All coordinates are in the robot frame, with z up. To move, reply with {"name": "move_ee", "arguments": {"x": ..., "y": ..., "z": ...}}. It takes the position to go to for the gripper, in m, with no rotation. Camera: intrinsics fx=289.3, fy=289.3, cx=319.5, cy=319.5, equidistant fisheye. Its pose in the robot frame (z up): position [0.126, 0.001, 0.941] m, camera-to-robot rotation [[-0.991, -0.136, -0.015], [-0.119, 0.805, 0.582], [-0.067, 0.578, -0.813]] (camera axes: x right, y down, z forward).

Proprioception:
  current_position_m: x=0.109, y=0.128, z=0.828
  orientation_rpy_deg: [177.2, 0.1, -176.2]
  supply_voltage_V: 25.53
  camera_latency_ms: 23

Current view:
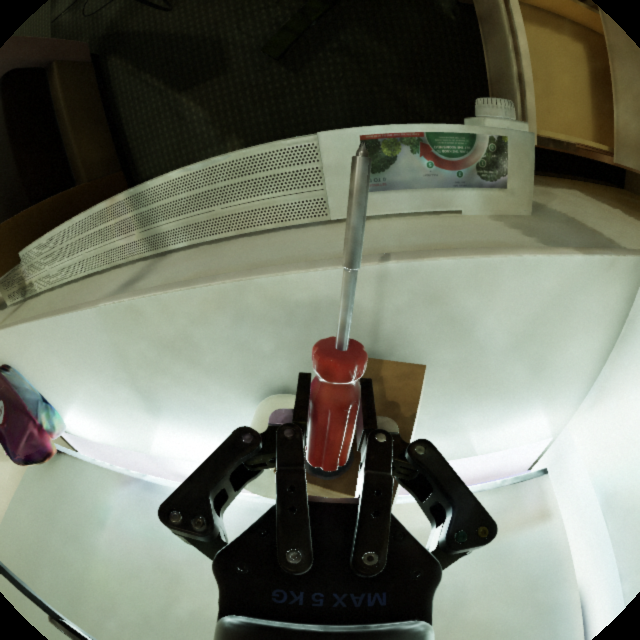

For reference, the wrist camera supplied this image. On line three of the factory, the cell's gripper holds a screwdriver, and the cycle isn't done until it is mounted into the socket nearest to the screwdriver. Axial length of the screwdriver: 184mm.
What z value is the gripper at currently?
0.828 m

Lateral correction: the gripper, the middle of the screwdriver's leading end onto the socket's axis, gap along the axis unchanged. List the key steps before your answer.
Now at x=0.109, y=0.128, z=0.828
Move by x=0.000, y=0.000, z=-0.002
x: 0.109 + 0.000 = 0.109
y: 0.128 + 0.000 = 0.128
z: 0.828 - 0.002 = 0.826
So: {"name": "move_ee", "arguments": {"x": 0.109, "y": 0.128, "z": 0.826}}
